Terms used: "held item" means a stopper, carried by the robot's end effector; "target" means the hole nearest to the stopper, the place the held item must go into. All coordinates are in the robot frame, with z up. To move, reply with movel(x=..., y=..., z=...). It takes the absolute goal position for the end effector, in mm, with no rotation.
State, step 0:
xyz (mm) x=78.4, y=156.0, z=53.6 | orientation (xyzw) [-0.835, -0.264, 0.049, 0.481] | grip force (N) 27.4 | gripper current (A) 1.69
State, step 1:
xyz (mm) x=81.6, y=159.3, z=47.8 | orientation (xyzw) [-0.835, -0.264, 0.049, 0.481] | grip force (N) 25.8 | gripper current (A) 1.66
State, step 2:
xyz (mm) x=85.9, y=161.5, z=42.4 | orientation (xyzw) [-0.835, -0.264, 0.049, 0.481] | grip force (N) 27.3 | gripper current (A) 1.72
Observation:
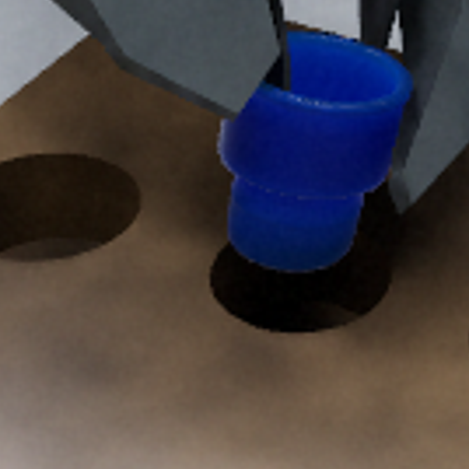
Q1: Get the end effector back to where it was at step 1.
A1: movel(x=81.6, y=159.3, z=47.8)
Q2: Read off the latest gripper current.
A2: 1.72 A
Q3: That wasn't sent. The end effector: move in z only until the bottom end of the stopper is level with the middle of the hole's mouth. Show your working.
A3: Now at x=85.9, y=161.5, z=42.4
Move by x=0.0, y=0.0, z=-4.6
x: 85.9 + 0.0 = 85.9
y: 161.5 + 0.0 = 161.5
z: 42.4 - 4.6 = 37.8
Answer: movel(x=85.9, y=161.5, z=37.8)
